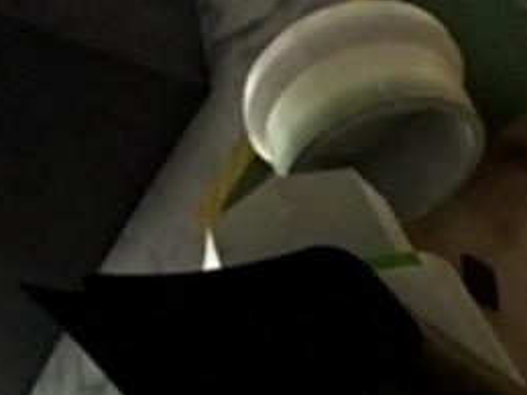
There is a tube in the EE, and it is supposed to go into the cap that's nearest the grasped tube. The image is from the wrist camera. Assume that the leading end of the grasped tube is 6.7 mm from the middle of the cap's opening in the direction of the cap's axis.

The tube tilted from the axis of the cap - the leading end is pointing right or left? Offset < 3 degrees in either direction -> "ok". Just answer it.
Left
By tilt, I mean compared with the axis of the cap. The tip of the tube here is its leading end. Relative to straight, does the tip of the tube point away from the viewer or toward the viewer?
away
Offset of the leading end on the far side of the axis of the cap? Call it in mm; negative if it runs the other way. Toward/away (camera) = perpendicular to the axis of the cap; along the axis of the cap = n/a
-3.9
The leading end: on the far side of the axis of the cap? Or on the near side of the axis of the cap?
Near side
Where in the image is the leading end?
(295, 236)
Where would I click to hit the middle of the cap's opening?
(388, 175)
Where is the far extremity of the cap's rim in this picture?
(396, 221)
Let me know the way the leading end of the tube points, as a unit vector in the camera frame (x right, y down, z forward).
[-0.38, -0.65, 0.66]
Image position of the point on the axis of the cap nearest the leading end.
(404, 216)
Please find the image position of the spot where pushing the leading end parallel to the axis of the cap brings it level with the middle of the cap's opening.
(283, 193)
